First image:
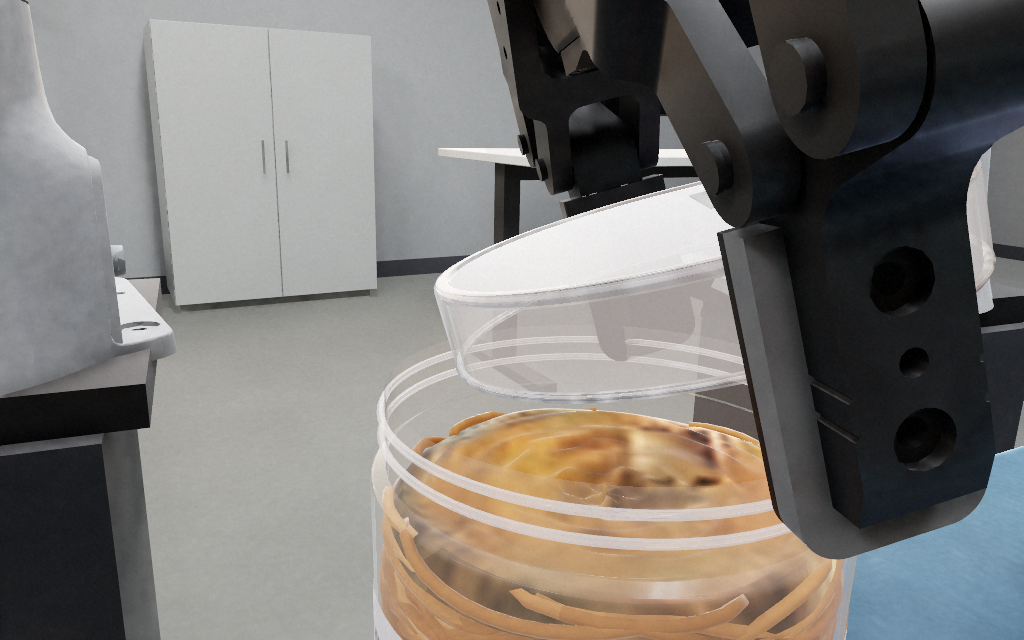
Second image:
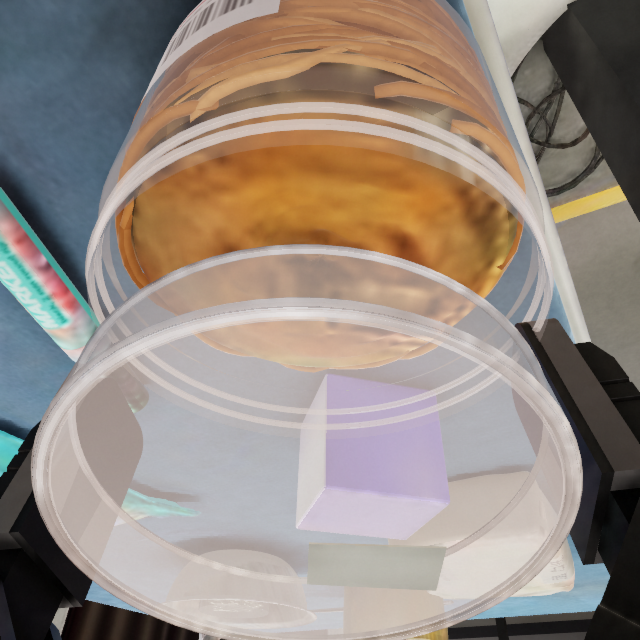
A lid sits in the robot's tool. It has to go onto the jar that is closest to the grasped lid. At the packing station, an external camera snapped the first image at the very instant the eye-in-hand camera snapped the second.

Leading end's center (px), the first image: (699, 299)
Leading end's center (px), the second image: (309, 454)
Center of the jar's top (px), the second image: (318, 327)
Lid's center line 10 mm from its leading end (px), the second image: (307, 502)
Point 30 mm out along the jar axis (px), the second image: (312, 491)
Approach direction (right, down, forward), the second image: [0.02, -0.78, 0.63]
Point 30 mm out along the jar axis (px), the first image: (621, 225)
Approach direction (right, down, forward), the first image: [-0.02, 0.97, 0.25]
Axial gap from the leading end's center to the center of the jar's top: 18.2 mm
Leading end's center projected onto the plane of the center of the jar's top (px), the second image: (312, 368)
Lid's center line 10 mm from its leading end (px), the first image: (686, 241)

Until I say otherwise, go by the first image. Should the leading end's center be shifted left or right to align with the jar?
Left

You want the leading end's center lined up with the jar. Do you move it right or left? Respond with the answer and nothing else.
Left
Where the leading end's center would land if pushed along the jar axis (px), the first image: (690, 403)

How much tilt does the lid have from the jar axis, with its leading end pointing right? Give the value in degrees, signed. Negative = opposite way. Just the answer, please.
16

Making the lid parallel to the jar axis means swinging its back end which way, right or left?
Right
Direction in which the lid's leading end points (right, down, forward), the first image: [0.26, 0.94, 0.22]
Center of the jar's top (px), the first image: (611, 398)

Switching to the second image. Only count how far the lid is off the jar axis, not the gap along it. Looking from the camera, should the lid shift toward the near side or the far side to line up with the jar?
Near side
